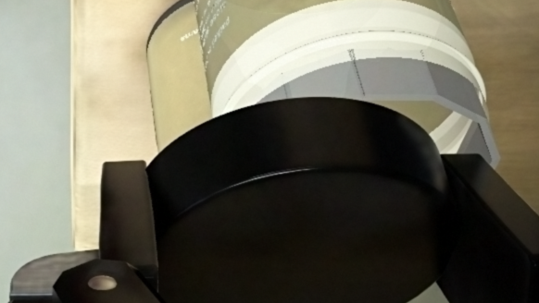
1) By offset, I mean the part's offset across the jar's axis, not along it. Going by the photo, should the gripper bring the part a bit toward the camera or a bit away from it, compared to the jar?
A bit away from the camera, 4 mm.

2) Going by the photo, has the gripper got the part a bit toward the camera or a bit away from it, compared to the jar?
A bit toward the camera, 4 mm.

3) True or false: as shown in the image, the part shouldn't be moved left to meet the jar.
True

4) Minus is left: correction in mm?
13 mm
